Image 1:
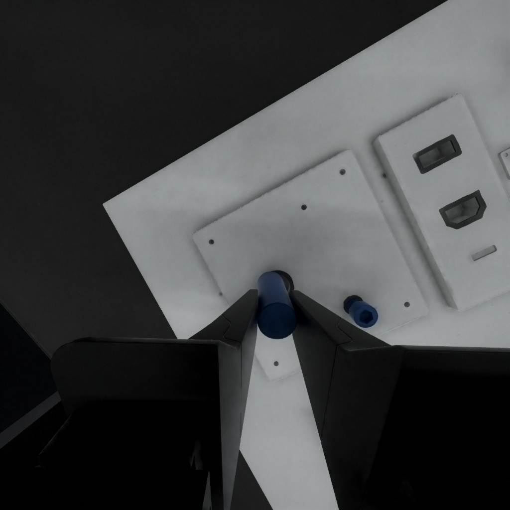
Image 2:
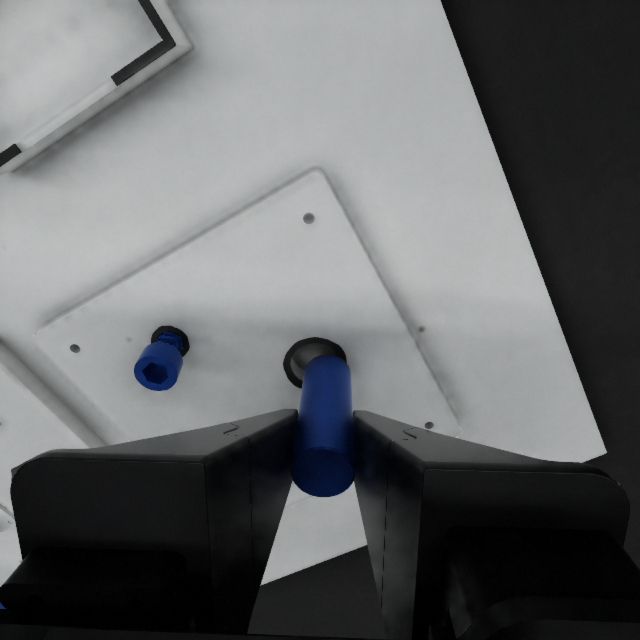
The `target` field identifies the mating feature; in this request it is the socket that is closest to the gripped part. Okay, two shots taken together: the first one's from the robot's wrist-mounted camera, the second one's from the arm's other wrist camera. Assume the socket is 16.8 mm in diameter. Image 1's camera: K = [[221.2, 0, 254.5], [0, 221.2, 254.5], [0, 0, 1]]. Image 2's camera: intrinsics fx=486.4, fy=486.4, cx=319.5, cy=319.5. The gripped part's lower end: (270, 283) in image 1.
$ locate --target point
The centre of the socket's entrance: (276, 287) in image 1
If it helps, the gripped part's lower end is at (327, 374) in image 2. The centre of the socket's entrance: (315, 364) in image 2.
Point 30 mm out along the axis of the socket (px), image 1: (278, 302)
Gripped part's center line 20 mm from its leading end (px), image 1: (272, 295)
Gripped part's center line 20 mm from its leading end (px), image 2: (326, 407)
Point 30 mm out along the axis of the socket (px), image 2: (316, 421)
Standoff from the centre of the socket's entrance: 2.1 mm
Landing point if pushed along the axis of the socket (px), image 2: (327, 371)
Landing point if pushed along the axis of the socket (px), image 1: (270, 282)
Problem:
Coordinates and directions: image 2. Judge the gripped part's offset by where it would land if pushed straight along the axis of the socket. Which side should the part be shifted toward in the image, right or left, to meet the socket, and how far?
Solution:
Left, 4.1 mm
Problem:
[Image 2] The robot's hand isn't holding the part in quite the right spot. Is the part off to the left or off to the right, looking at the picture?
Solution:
It's off to the right.
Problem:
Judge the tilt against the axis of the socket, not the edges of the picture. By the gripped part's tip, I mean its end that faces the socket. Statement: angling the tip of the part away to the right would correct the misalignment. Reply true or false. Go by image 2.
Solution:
false
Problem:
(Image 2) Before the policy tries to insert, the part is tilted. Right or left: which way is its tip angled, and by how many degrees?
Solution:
Right, 3 degrees
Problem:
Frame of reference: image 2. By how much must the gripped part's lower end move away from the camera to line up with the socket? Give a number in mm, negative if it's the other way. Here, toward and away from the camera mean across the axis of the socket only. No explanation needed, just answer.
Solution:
-2.9
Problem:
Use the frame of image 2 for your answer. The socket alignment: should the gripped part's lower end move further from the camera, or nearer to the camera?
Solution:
Nearer
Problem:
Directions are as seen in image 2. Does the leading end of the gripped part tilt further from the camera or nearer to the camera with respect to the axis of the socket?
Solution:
Further
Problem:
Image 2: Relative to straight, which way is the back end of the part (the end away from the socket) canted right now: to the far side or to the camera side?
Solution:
Camera side
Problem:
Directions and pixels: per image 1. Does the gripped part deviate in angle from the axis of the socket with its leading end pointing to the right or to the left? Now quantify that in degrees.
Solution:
3° left
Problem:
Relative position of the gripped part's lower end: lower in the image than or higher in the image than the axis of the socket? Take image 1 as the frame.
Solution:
Higher
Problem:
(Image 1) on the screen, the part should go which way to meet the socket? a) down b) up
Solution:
a
